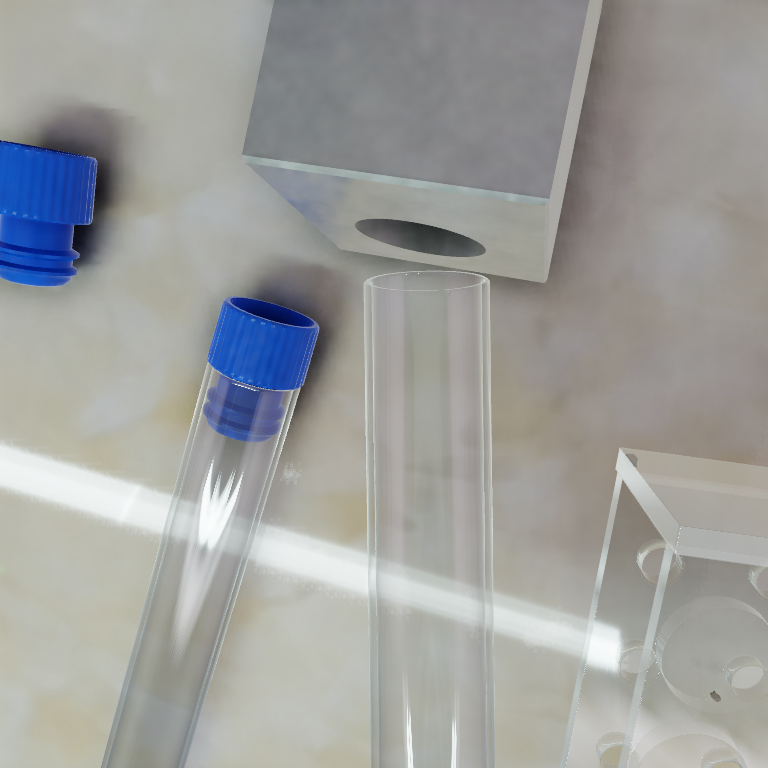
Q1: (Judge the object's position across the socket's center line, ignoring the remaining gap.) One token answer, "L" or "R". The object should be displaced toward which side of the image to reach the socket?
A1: L
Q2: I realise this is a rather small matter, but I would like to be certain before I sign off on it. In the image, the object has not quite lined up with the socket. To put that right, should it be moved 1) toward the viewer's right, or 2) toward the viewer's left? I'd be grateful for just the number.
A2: 2
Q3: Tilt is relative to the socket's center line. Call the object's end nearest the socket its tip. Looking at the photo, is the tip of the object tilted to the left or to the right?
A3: To the left.
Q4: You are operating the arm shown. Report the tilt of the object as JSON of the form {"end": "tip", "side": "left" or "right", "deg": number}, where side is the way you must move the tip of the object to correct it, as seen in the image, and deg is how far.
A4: {"end": "tip", "side": "right", "deg": 12}
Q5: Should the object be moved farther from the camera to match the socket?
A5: Yes
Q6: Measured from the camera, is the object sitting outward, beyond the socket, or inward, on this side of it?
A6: Inward
